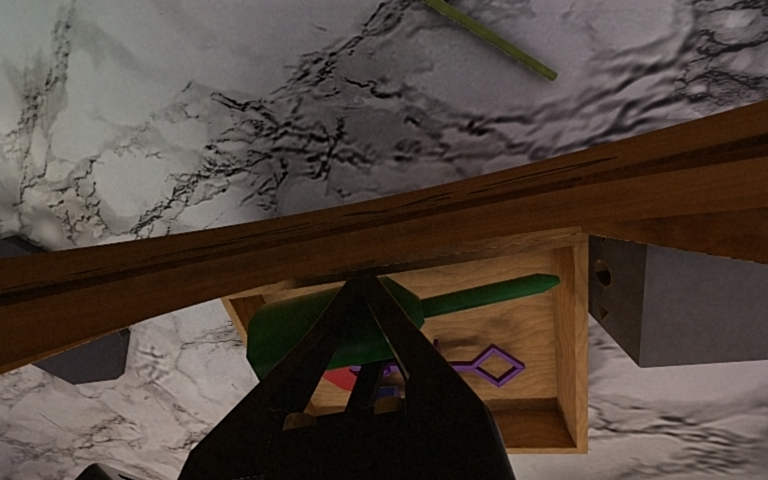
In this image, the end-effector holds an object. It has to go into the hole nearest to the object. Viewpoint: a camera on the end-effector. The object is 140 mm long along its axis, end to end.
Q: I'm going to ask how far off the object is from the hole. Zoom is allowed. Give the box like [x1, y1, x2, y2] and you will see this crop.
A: [500, 170, 670, 340]
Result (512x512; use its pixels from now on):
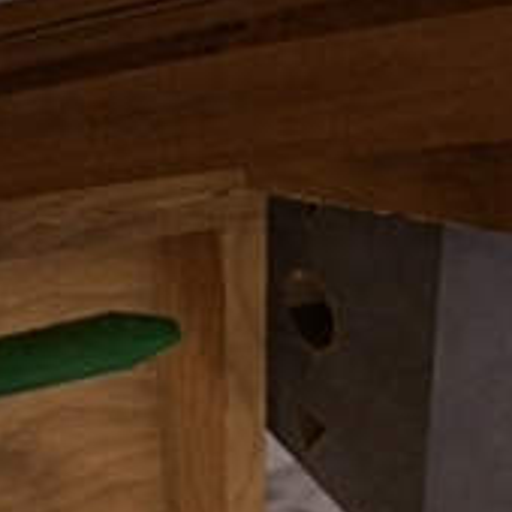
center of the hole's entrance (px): (308, 310)
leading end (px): (175, 328)
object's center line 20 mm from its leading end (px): (38, 359)
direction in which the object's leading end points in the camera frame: [0.96, -0.24, -0.11]
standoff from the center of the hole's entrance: 19.5 mm
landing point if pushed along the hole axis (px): (326, 308)
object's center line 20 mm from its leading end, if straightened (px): (31, 348)
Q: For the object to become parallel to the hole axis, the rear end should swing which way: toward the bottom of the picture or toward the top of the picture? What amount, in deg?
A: up, 5°
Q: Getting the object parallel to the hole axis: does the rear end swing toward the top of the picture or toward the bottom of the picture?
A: up
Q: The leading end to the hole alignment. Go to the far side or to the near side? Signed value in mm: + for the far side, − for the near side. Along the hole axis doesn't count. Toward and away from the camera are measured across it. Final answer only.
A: 4.8
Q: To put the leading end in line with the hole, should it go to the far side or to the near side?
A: far side
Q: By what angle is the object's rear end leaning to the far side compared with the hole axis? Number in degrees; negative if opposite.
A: -6
